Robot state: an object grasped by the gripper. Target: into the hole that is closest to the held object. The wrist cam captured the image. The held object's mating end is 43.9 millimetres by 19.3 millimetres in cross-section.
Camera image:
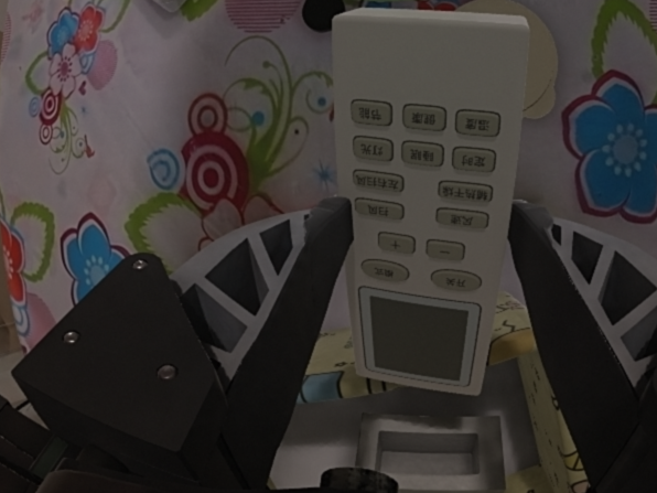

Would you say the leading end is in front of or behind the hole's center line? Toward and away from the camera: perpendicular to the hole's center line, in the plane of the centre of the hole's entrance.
Behind
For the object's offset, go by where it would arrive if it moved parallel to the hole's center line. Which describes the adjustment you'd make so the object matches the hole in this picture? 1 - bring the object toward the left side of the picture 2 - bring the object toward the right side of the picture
2
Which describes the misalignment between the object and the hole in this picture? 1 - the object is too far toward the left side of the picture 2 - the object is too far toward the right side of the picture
1
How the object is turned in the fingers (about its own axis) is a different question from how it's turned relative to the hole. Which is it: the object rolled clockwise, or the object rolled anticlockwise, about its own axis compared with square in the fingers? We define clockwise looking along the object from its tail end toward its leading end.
Clockwise
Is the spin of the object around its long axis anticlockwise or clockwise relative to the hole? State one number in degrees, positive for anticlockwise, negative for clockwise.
-9
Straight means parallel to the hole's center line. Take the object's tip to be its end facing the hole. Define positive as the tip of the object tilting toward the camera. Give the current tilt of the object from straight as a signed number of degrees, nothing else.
6
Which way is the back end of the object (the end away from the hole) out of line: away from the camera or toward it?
Away from the camera
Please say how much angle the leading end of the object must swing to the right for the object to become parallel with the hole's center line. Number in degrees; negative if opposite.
0
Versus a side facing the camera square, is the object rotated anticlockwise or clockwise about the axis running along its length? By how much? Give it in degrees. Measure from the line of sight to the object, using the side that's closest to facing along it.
10 degrees clockwise
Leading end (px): (421, 368)
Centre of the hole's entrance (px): (427, 453)
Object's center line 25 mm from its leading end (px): (423, 324)
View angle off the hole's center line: 20 degrees
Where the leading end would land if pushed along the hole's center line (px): (420, 440)
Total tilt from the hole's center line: 6 degrees
